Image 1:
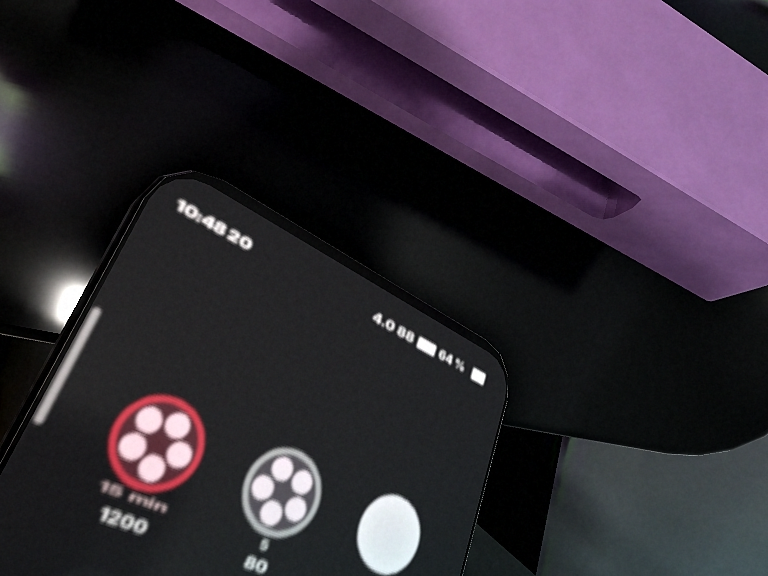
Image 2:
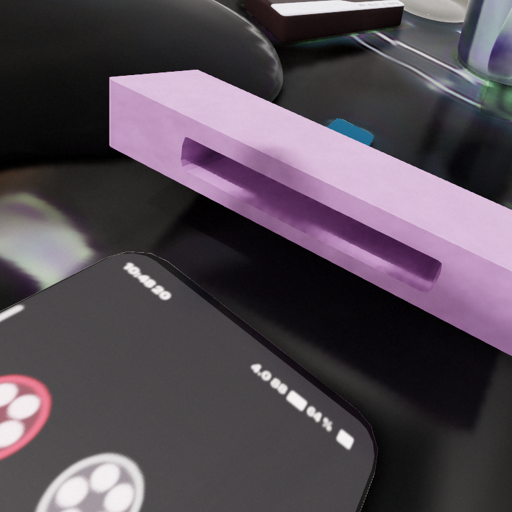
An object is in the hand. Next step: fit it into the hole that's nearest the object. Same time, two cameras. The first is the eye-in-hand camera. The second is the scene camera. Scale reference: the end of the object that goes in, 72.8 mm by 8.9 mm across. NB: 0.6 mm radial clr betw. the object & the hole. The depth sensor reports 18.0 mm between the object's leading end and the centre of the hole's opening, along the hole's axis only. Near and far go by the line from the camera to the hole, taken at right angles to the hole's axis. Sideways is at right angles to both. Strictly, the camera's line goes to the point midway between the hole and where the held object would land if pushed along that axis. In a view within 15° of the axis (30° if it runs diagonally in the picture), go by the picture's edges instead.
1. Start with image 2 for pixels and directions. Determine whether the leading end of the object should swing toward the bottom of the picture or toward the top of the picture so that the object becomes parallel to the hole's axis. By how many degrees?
0 deg
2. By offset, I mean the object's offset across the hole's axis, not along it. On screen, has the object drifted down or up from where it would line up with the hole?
Down
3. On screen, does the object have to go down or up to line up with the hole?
Up
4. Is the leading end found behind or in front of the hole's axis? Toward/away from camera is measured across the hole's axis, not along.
Behind
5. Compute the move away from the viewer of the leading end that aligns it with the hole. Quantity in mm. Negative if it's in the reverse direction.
-20
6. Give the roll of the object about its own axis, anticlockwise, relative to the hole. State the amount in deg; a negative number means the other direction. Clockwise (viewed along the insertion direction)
-12
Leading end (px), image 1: (358, 268)
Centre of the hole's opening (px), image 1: (425, 96)
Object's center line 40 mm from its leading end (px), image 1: (270, 501)
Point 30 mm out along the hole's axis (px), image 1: (358, 274)
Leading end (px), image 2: (257, 340)
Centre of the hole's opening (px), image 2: (300, 212)
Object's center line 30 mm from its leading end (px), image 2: (143, 463)
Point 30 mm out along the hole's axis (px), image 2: (211, 275)
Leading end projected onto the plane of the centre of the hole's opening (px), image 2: (298, 296)
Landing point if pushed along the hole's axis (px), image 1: (391, 183)
